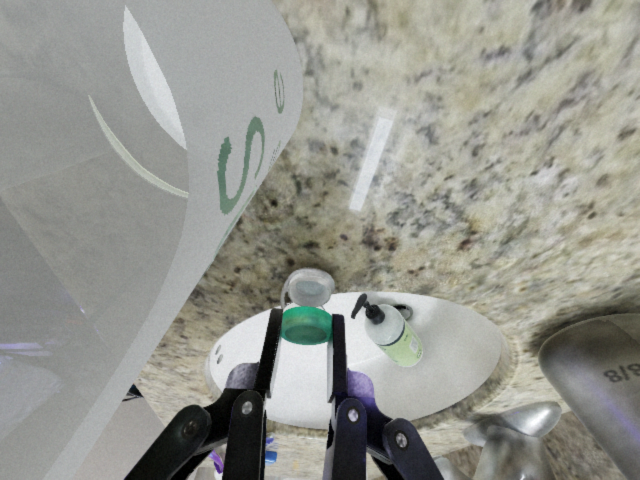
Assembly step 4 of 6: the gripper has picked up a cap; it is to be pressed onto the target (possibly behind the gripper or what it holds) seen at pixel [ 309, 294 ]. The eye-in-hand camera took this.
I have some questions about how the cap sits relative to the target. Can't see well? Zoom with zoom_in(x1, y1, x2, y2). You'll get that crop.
zoom_in(250, 260, 350, 360)
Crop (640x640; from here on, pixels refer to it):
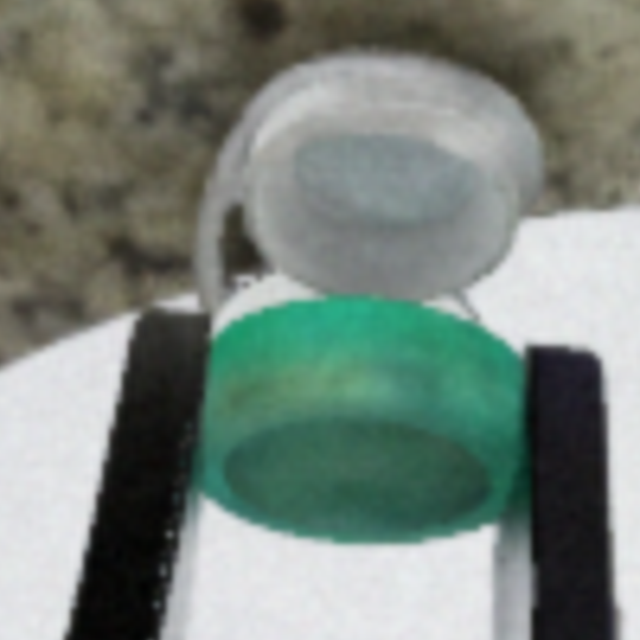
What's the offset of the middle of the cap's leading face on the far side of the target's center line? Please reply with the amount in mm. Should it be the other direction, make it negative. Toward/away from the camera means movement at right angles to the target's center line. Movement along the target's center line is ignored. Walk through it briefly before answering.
Leading end at (365, 381), target at (380, 222)
Gap along the axis ≈ 12.4 mm
Pushed straight on, it lands at (375, 270)
Its miss has a component of 48.1 px away from the camera
Scale that way ≈ 6.56 px/mm
Offset = 48.1 / 6.56 = 7.3 mm
Final answer: 7.3
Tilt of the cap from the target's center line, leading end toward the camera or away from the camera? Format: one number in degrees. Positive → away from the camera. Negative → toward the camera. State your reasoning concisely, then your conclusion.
Leading end at (365, 381)
10 mm back along its center line: (356, 490)
If it were straight, that would be at (355, 484)
The difference has a component of 7.1 px away from the camera
At about 6.22 px/mm, that's 7.1 / 6.22 = 1.1 mm
Its tail end leans asin(1.1 / 10) = 6° that way, so its leading end points toward the camera
Final answer: -6
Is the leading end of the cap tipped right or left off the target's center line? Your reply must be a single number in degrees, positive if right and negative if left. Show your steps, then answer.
Leading end at (365, 381)
10 mm back along its center line: (356, 490)
If it were straight, that would be at (355, 484)
The difference has a component of 1.5 px right
At about 11.56 px/mm, that's 1.5 / 11.56 = 0.1 mm
Its tail end leans asin(0.1 / 10) = 1° that way, so its leading end points left
Final answer: -1
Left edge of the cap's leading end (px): (197, 369)
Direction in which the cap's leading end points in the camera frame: [0.03, -0.68, 0.73]
